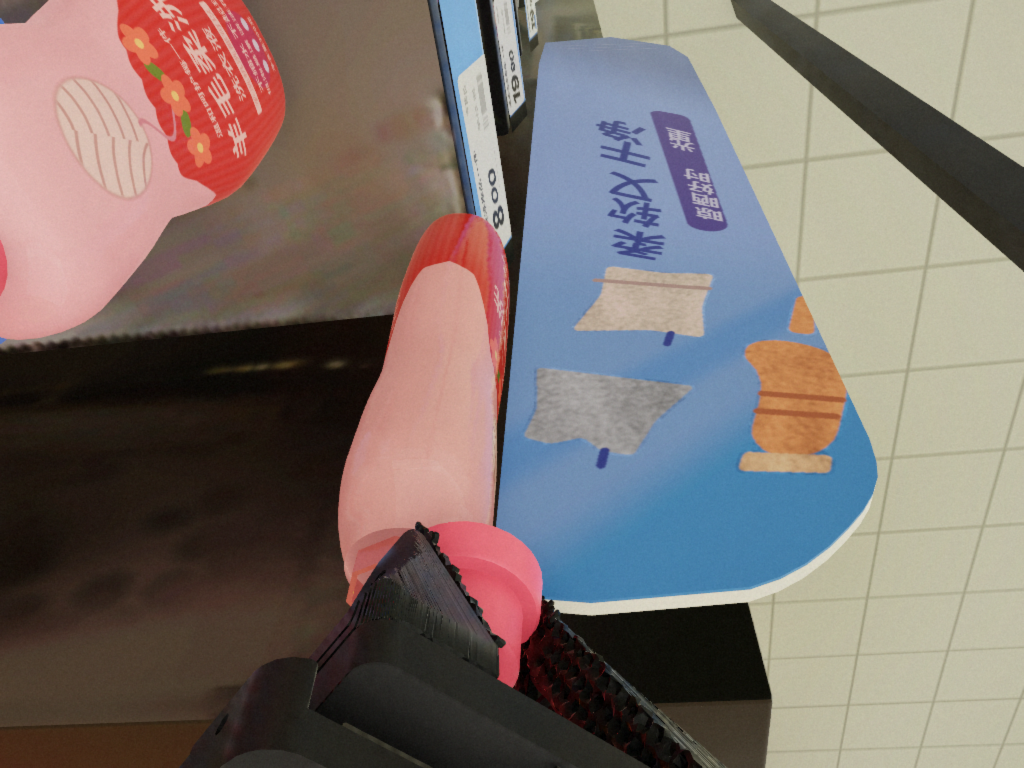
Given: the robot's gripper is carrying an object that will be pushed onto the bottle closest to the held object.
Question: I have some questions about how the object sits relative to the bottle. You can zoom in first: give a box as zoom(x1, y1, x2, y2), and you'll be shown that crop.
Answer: zoom(220, 260, 610, 650)
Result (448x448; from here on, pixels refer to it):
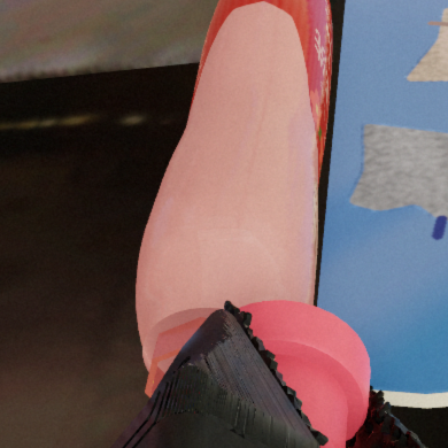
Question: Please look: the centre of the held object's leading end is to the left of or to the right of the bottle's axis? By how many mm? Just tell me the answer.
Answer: 16 mm right
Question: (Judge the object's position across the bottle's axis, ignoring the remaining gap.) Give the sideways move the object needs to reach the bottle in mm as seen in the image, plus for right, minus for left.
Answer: -16 mm
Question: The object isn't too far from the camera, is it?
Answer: No, it isn't.
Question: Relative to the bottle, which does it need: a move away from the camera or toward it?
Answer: away
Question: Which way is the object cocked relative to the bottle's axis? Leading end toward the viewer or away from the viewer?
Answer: Away
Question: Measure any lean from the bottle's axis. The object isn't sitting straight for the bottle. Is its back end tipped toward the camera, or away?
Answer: Toward
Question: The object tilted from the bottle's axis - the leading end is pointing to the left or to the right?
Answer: Right
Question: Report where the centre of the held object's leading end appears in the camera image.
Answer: (285, 366)
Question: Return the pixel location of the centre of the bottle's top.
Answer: (209, 389)
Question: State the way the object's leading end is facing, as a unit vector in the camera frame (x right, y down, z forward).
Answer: [0.06, -0.49, 0.87]
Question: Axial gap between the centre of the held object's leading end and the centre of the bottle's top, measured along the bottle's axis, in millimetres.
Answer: 6 mm
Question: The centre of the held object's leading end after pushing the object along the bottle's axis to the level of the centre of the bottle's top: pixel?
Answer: (287, 345)
